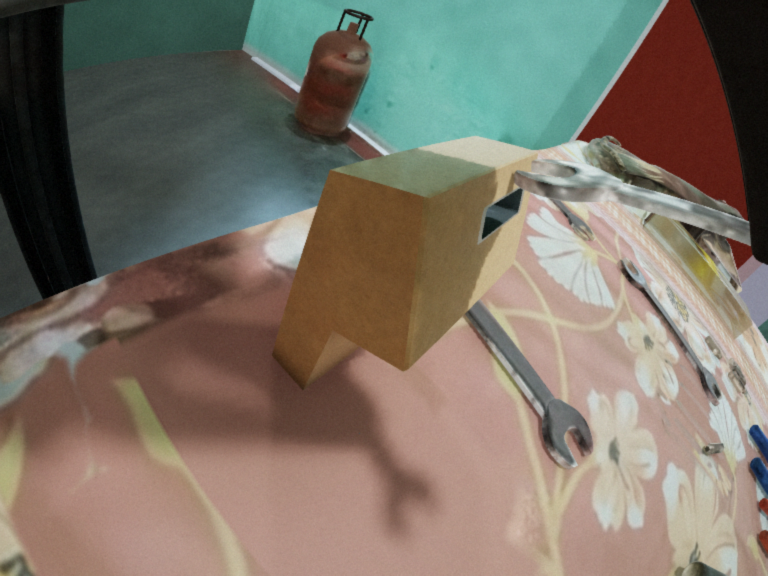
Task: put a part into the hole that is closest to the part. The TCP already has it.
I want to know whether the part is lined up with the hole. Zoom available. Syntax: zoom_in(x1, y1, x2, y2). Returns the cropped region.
zoom_in(390, 0, 740, 350)
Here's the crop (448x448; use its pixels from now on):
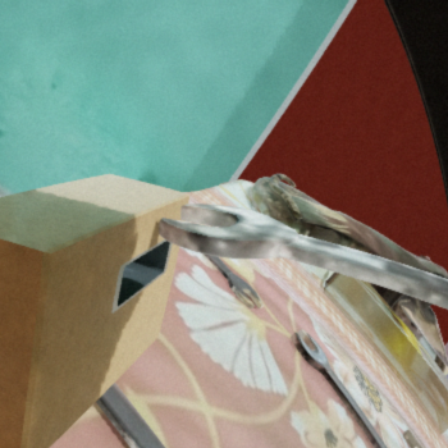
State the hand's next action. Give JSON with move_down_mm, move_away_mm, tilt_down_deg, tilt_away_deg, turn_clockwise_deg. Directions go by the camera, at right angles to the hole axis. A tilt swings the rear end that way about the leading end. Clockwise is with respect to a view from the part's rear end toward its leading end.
{"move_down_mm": 9.9, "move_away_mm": 6.2, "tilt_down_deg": 5, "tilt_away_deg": 9, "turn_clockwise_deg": 7}
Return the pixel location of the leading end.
(171, 218)
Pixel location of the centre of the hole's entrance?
(146, 269)
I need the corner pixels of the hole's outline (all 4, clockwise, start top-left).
(124, 266), (171, 238), (164, 271), (116, 307)
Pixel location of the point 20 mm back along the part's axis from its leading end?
(287, 244)
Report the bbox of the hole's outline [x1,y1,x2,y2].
[116, 238, 171, 307]
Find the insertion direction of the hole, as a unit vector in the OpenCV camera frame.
[-0.79, -0.38, 0.49]
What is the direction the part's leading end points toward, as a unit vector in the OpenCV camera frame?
[-0.71, -0.32, 0.63]
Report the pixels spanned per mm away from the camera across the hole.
1.6
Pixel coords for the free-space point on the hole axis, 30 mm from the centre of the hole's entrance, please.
(303, 328)
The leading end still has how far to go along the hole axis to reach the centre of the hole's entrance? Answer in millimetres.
3.5 mm
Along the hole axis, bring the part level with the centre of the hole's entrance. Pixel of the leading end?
(152, 212)
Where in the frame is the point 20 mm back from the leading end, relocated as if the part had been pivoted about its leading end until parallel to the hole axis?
(286, 256)
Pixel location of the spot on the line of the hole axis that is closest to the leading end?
(164, 275)
